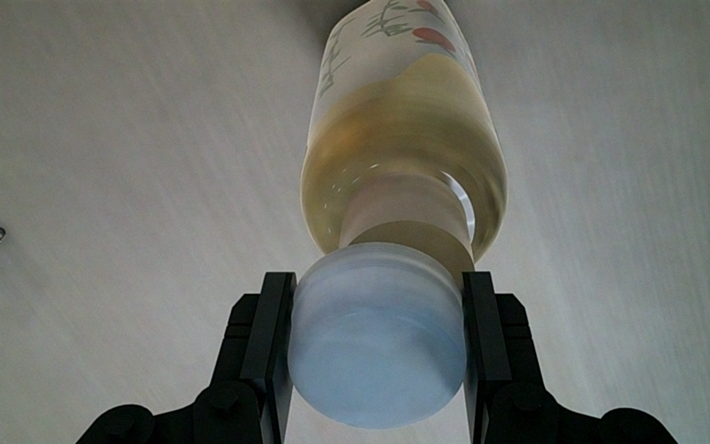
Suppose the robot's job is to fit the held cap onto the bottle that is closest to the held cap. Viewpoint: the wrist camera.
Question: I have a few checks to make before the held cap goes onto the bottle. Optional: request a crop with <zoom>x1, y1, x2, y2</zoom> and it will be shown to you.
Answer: <zoom>170, 54, 560, 444</zoom>
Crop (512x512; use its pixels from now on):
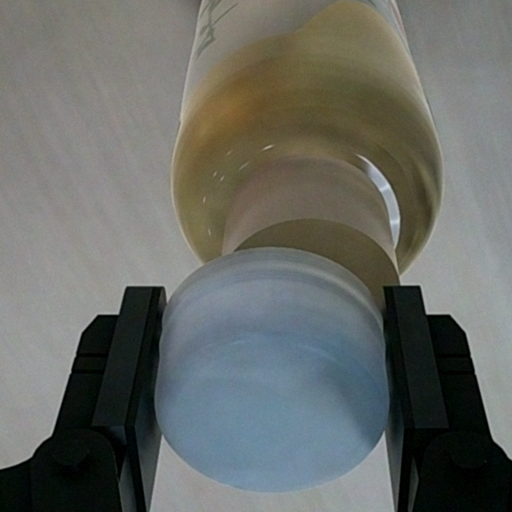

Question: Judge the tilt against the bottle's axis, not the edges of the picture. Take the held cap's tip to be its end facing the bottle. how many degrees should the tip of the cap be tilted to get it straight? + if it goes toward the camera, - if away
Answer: -3°

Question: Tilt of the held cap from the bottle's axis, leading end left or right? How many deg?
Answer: 1° left

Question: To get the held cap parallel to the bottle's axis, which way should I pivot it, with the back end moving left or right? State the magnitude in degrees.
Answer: 1° left

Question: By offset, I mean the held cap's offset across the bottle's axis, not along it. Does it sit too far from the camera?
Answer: Yes.

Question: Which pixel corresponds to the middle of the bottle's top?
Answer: [308, 297]

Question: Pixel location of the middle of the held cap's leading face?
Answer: [272, 337]

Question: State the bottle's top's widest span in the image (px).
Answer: 184

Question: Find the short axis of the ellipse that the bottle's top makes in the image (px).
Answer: 149

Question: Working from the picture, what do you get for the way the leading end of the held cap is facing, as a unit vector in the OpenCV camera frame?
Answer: [0.03, -0.56, 0.83]

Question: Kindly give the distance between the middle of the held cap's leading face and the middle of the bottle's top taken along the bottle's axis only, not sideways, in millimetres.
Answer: 10.2

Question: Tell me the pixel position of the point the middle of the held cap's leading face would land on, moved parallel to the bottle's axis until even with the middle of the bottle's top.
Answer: [273, 304]

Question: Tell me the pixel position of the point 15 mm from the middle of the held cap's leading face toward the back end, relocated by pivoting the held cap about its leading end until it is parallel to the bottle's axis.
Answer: [270, 391]
